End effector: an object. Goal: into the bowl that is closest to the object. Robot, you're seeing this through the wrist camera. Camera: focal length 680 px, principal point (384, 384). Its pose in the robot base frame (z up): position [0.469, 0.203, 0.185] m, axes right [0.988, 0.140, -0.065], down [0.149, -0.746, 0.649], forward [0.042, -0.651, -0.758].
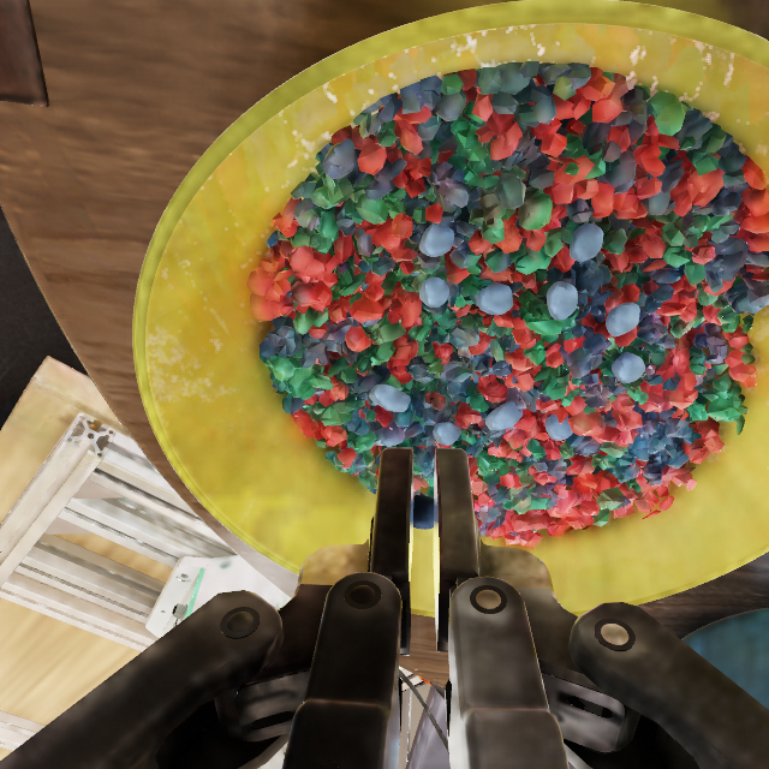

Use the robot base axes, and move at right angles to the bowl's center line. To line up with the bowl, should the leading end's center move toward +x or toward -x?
+x
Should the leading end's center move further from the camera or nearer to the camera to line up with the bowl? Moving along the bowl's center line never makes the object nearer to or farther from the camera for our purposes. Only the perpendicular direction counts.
nearer
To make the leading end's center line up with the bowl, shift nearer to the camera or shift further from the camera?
nearer
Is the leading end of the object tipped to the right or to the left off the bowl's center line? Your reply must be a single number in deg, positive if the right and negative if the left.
0
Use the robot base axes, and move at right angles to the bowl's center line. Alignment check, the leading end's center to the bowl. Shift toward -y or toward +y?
+y
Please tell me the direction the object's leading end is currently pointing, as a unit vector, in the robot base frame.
[-0.01, 0.01, -1.00]
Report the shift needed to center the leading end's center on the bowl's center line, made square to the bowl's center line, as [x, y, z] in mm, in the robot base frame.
[17.9, 12.4, 0.0]
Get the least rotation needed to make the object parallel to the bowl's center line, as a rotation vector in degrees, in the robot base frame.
[0, -1, 0]
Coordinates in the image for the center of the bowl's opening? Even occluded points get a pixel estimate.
(509, 423)
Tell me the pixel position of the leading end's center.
(422, 503)
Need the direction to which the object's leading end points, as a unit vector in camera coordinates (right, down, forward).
[0.06, -0.66, 0.75]
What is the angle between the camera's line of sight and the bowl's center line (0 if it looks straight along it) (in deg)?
44°
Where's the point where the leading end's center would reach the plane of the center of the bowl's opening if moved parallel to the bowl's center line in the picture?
(424, 448)
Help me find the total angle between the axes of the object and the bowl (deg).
1°
